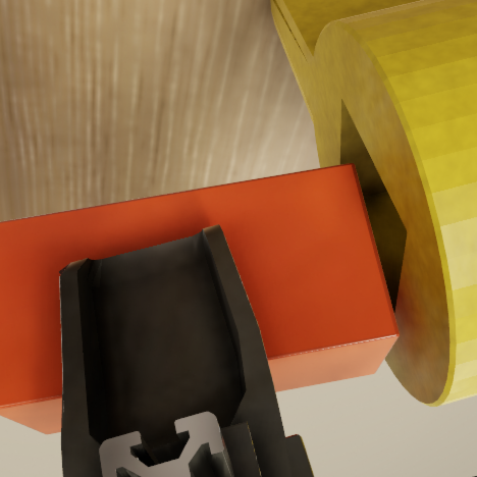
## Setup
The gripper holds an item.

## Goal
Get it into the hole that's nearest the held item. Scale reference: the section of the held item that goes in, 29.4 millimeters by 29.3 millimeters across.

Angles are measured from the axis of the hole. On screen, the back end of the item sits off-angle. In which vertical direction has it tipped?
Up
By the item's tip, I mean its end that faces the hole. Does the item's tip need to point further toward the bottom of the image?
No
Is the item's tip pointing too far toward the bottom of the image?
Yes
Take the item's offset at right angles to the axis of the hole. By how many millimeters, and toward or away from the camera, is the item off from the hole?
2 mm toward the camera.
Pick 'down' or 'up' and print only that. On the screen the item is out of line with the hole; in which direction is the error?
down
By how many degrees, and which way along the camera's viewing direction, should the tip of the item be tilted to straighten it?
2° away from the camera
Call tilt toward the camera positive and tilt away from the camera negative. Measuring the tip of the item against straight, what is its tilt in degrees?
+2°
